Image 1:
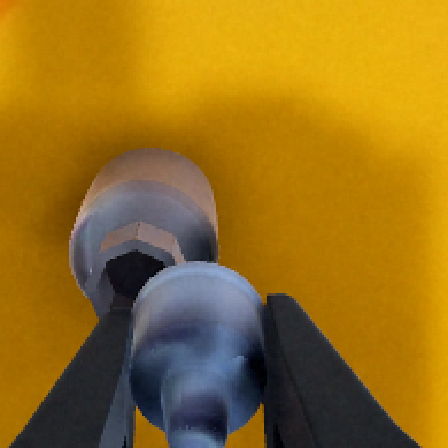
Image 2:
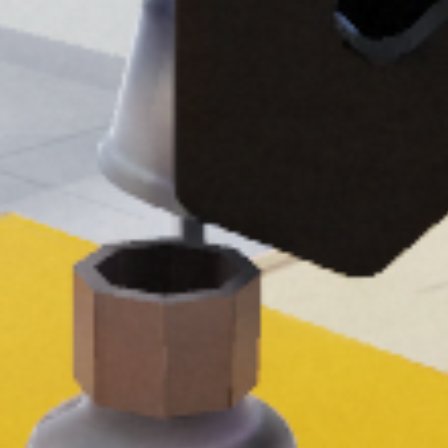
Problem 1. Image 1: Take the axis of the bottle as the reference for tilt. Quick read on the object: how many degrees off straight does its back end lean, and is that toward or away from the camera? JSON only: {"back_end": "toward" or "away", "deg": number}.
{"back_end": "away", "deg": 11.7}
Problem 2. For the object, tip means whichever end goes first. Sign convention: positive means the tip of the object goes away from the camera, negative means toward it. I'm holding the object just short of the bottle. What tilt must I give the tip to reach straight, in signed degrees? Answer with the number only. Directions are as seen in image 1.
11.7
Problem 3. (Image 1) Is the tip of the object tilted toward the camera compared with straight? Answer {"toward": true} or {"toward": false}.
{"toward": true}
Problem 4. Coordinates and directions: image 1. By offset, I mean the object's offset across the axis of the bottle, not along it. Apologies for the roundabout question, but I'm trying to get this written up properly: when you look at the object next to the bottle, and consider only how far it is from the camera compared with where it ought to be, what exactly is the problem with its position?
It's too far from the camera
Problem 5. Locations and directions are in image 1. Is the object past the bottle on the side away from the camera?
Yes
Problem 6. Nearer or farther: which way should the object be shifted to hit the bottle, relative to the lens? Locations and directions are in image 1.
Nearer
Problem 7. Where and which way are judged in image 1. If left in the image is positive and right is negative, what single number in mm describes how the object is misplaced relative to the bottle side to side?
-8.5 mm
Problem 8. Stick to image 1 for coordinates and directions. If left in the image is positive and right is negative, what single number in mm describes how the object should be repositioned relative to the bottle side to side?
+8.5 mm
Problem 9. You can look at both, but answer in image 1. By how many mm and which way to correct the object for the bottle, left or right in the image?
8.5 mm left
